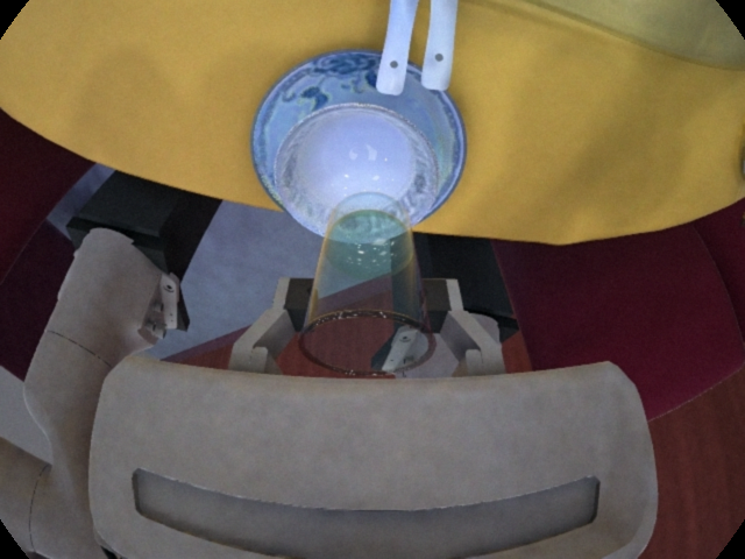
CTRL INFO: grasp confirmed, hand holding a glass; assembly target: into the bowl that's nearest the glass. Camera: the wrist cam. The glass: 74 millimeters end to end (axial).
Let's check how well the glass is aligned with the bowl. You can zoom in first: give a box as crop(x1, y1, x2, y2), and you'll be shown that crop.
crop(160, 40, 560, 440)
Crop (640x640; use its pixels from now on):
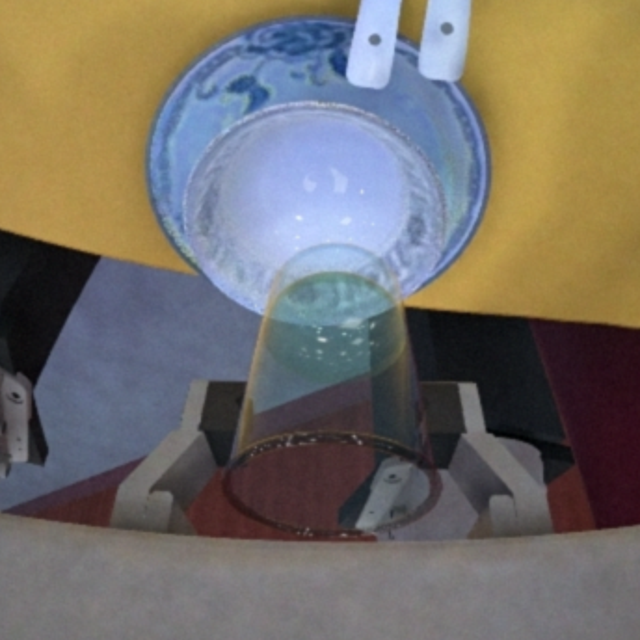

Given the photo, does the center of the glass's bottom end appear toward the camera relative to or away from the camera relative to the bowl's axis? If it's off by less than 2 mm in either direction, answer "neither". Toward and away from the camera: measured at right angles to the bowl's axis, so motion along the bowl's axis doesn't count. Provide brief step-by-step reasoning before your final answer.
Leading end at [336, 291], bowl at [314, 230]
Gap along the axis ≈ 53.4 mm
Pushed straight in, it lands at [337, 208]
Its miss has a component of 23.3 px toward the camera
Scale that way ≈ 2.02 px/mm
Offset = 23.3 / 2.02 = 11.5 mm
Answer: toward

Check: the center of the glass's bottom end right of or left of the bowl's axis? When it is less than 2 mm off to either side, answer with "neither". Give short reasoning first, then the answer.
Leading end at [336, 291], bowl at [314, 230]
Gap along the axis ≈ 53.4 mm
Pushed straight in, it lands at [337, 208]
Its miss has a component of 22.1 px right
Scale that way ≈ 2.41 px/mm
Offset = 22.1 / 2.41 = 9.2 mm
Answer: right

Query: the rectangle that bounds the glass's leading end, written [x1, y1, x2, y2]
[275, 240, 397, 334]

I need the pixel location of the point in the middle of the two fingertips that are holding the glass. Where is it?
[333, 391]

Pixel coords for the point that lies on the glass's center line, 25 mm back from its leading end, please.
[334, 346]

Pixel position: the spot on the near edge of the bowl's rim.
[318, 108]

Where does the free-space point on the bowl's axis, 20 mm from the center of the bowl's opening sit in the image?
[311, 258]

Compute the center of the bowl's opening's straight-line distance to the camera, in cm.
20.9 cm

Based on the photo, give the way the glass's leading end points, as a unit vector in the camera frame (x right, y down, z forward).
[0.01, -0.77, 0.64]

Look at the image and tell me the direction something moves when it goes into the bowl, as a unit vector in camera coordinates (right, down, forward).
[0.00, -0.78, 0.63]
